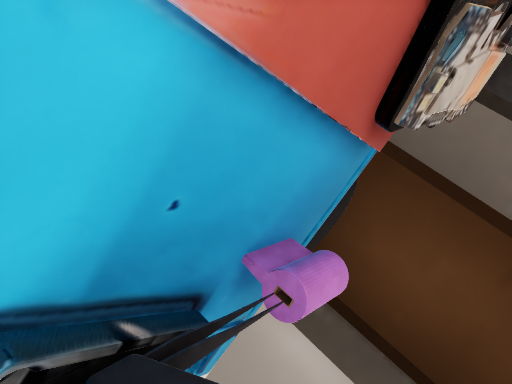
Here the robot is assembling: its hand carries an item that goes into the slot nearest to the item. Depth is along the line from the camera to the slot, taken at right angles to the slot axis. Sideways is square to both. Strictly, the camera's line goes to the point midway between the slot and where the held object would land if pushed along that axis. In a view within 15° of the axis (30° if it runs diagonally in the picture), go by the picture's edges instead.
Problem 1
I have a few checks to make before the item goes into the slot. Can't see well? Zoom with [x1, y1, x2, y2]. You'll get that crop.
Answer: [210, 260, 310, 360]
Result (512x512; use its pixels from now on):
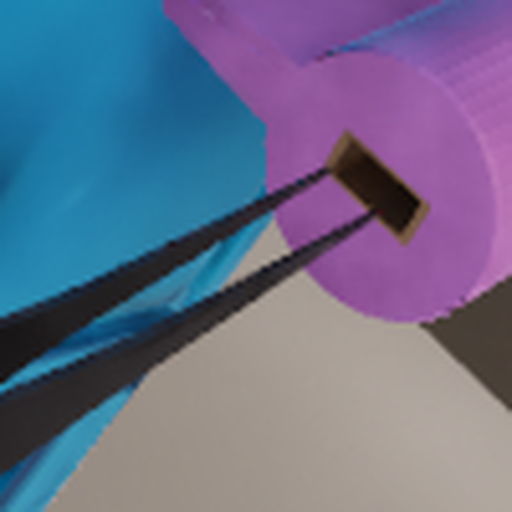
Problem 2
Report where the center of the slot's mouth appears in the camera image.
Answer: (375, 187)
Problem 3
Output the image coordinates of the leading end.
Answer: (353, 190)
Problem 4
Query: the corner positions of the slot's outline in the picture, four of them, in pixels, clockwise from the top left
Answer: (351, 137), (422, 202), (400, 237), (330, 171)
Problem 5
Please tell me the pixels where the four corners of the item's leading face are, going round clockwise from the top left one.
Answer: (327, 164), (384, 209), (380, 217), (323, 172)
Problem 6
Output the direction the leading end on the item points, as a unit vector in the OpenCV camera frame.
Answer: [0.62, -0.17, 0.76]
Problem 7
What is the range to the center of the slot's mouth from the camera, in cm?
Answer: 17.2 cm
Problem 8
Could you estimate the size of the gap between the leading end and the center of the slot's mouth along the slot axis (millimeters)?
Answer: 3 mm
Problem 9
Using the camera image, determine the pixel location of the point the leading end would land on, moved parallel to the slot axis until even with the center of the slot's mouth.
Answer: (377, 178)
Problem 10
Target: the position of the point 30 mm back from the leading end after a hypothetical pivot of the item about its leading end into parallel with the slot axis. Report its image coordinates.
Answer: (77, 338)
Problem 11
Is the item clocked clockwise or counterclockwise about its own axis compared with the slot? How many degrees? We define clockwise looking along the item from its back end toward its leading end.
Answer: counterclockwise, 6.4°
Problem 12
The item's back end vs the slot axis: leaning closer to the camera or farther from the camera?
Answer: farther
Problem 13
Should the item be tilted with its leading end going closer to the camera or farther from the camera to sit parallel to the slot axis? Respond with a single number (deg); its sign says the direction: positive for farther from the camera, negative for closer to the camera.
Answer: +4.0
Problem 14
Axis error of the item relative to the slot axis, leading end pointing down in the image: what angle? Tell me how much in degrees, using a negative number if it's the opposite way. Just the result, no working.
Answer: -1.4
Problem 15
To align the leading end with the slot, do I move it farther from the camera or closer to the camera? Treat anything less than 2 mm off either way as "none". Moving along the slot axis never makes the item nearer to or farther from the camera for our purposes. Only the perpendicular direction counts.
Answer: none
